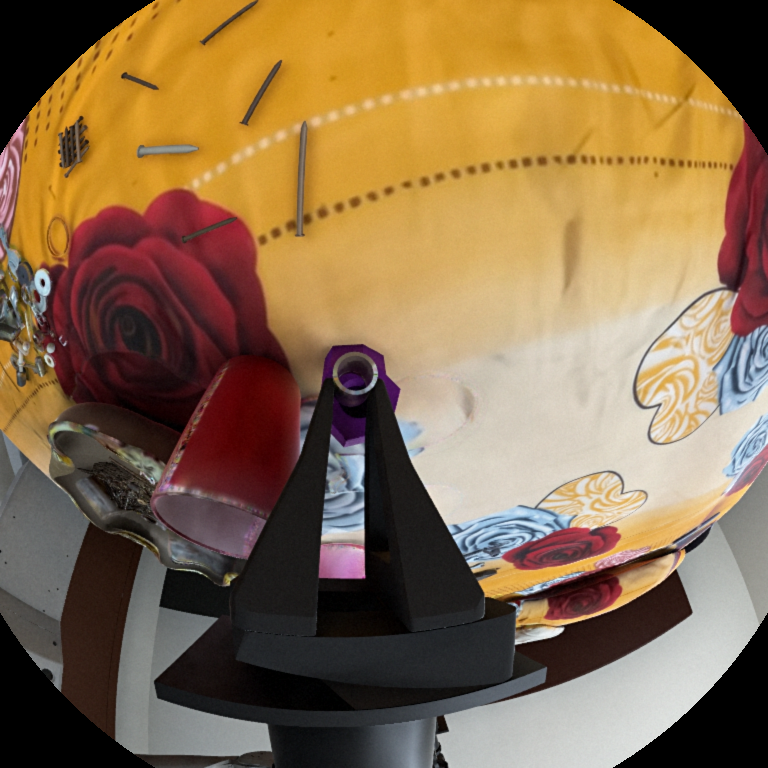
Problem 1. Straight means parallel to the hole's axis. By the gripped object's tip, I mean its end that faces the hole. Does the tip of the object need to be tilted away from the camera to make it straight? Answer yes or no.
no
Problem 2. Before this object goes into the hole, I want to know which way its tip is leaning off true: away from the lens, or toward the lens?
Away from the lens
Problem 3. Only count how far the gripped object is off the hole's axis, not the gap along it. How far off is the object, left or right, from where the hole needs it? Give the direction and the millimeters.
4.3 mm left
